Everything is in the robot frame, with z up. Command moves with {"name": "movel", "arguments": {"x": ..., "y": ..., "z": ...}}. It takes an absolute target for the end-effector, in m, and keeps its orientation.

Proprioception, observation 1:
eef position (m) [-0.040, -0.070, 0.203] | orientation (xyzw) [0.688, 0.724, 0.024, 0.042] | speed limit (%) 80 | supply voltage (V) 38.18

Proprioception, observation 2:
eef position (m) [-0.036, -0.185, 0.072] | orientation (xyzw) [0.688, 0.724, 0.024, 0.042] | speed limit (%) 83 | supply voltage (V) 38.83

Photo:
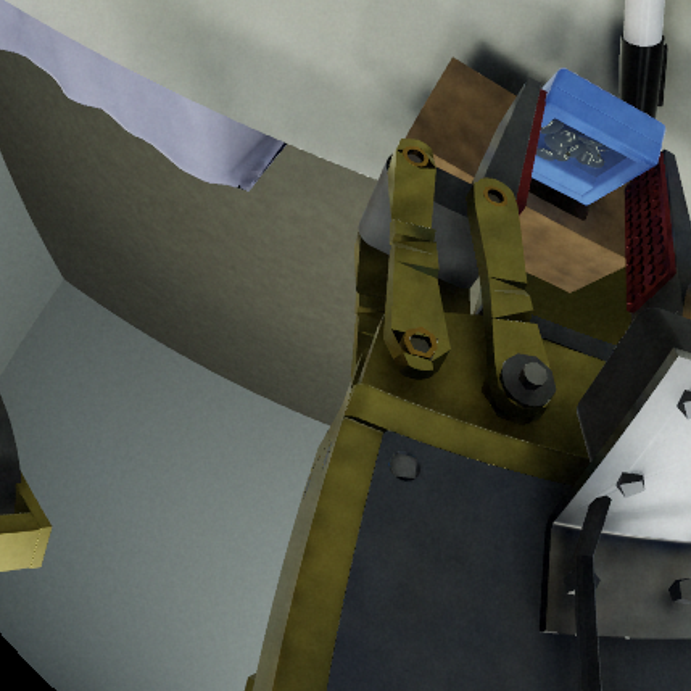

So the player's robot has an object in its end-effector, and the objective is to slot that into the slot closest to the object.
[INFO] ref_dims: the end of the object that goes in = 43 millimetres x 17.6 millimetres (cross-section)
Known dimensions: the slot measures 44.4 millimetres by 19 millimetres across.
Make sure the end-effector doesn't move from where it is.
{"name": "movel", "arguments": {"x": -0.036, "y": -0.185, "z": 0.072}}
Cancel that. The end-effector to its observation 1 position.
{"name": "movel", "arguments": {"x": -0.040, "y": -0.070, "z": 0.203}}
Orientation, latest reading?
[0.688, 0.724, 0.024, 0.042]
